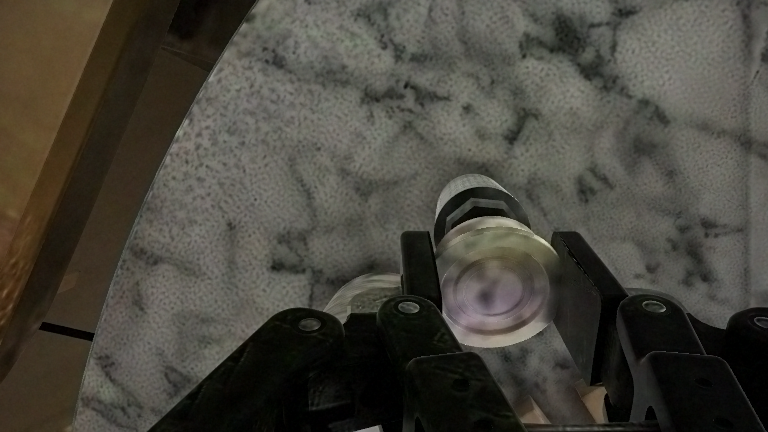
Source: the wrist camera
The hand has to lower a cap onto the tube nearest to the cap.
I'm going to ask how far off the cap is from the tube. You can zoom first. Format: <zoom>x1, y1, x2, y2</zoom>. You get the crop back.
<zoom>390, 130, 590, 330</zoom>
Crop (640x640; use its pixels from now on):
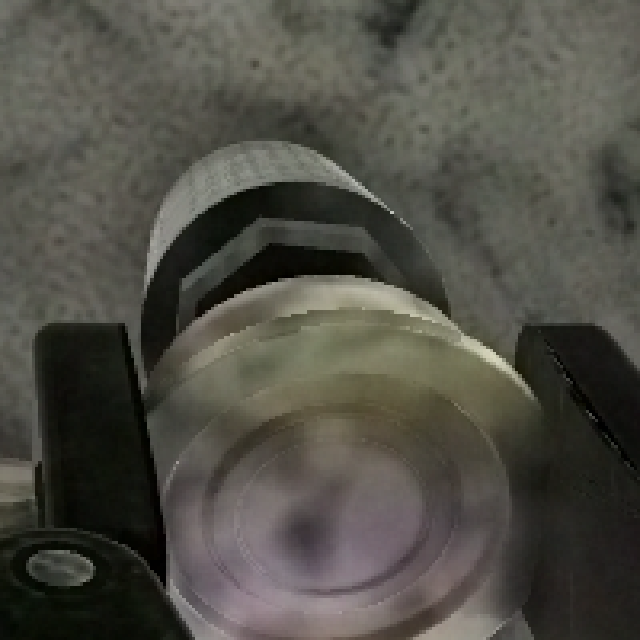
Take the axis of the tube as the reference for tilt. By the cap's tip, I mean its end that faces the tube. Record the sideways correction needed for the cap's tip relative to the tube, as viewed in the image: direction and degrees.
Right, 4.4°
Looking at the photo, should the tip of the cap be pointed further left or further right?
It should be pointed further right.
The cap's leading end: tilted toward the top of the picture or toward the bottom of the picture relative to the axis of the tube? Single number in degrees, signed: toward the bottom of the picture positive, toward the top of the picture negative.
-23.7
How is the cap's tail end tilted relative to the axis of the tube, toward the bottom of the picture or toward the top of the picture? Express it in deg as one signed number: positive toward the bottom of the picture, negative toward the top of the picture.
23.7
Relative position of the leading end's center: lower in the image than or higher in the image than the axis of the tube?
lower
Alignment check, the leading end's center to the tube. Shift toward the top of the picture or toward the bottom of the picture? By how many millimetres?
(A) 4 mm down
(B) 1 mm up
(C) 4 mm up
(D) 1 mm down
C
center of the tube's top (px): (303, 357)
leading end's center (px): (312, 425)
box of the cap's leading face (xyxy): [135, 272, 489, 566]
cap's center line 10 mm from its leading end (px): (328, 499)
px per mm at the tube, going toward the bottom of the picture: 11.4
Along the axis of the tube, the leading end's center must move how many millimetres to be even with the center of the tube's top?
Unclear when looking along the axis: probably 9 to 29 mm. A look from the side would settle it.
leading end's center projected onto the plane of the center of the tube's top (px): (303, 399)
